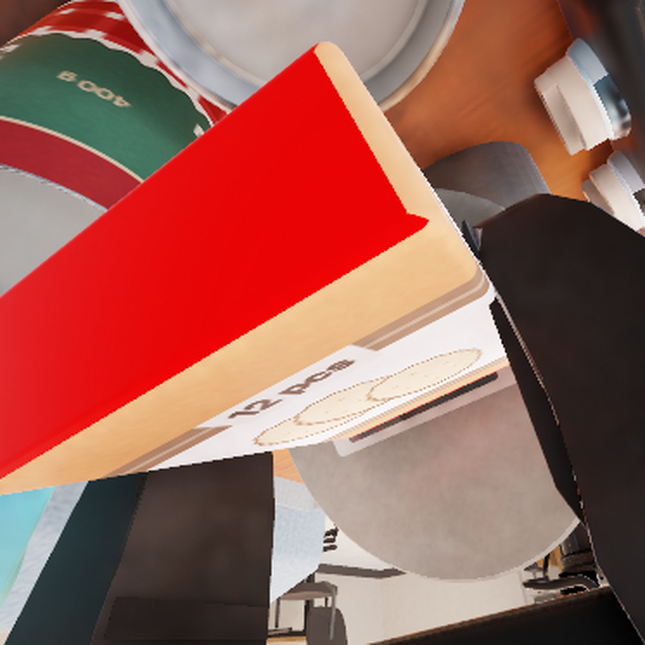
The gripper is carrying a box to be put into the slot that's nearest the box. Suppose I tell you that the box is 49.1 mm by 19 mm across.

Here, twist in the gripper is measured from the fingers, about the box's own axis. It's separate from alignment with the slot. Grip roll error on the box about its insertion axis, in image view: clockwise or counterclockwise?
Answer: counterclockwise

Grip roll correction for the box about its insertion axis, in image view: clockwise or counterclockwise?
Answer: clockwise

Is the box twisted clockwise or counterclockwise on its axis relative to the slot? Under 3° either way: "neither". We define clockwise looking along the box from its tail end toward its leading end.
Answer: neither

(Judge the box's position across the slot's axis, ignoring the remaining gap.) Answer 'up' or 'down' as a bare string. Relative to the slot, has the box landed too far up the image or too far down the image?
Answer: up

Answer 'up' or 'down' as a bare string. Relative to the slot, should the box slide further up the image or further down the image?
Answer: down

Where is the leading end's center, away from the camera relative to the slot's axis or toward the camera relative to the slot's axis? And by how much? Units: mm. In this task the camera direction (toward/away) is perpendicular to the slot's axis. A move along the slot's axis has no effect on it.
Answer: 11.2 mm toward

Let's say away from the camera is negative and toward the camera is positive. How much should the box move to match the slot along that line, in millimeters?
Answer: -11.2 mm

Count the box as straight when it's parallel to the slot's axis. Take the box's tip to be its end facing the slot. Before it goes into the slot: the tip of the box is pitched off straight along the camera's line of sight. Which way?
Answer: Away from the lens

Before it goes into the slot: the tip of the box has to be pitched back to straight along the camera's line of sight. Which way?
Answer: Toward the lens

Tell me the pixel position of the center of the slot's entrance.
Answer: (400, 379)

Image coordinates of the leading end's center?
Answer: (419, 361)

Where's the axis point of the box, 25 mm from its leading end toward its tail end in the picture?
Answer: (373, 349)

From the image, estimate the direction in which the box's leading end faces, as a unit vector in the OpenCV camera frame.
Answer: [0.40, 0.20, 0.89]

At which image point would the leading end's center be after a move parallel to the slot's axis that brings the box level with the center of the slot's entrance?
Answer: (434, 358)
